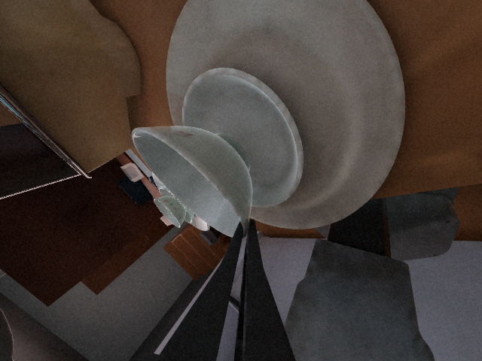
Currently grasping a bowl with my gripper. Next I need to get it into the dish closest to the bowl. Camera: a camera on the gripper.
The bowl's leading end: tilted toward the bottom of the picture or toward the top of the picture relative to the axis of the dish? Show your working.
Leading end at (230, 155)
50 mm back along its center line: (194, 187)
If it were straight, that would be at (193, 182)
The difference has a component of 4.7 px toward the bottom of the picture
At about 1.19 px/mm, that's 4.7 / 1.19 = 3.9 mm
Its back end leans asin(3.9 / 50) = 4° that way, so its leading end points toward the top of the picture
Answer: Up
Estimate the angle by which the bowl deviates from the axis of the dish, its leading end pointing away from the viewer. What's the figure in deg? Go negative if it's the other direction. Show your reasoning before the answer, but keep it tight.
If it were straight, the bowl would be seen about 50° from end-on
It's seen about 56° from end-on
Its back end leans 56 - 50 = 6° away from the viewer, so its leading end points toward the viewer
Answer: -6
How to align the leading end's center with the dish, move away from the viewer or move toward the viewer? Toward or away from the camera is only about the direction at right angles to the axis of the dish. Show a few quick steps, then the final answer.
Leading end at (230, 155), dish at (230, 156)
Gap along the axis ≈ 4.7 mm
Pushed straight in, it lands at (232, 153)
Its miss has a component of 3.6 px toward the viewer
Scale that way ≈ 0.6 px/mm
Offset = 3.6 / 0.6 = 6.0 mm
Answer: Away
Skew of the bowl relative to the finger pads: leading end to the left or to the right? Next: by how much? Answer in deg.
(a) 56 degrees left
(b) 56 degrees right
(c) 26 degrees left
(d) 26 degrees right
d
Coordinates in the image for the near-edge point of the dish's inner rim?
(284, 116)
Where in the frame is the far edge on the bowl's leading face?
(220, 162)
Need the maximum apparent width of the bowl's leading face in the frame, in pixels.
51 px
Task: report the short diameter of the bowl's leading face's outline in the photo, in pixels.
28 px
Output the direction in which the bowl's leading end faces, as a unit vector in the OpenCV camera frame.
[0.58, -0.65, 0.50]
